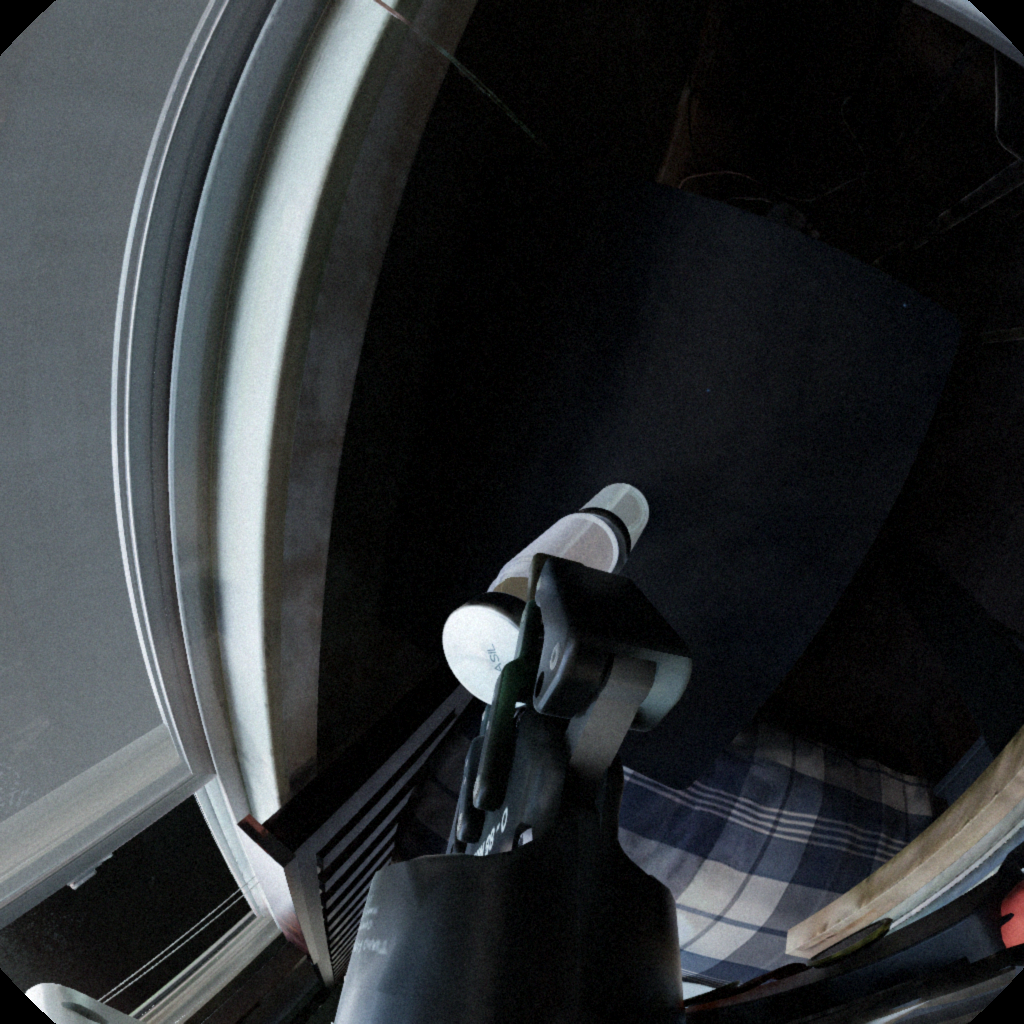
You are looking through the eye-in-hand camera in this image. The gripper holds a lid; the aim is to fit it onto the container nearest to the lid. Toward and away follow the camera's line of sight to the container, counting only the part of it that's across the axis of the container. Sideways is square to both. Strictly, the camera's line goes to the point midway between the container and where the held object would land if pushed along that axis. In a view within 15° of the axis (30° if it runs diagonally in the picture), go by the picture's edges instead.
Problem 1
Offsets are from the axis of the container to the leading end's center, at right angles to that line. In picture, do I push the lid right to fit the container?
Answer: No
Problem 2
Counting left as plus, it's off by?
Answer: -3 mm
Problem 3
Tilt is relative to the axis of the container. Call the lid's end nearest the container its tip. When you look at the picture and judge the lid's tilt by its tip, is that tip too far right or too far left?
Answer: The tip is too far right.
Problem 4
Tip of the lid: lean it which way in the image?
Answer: Left
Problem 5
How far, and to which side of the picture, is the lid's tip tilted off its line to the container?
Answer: 5.0° to the right
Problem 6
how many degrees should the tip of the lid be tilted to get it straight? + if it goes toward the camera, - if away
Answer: -4.0°
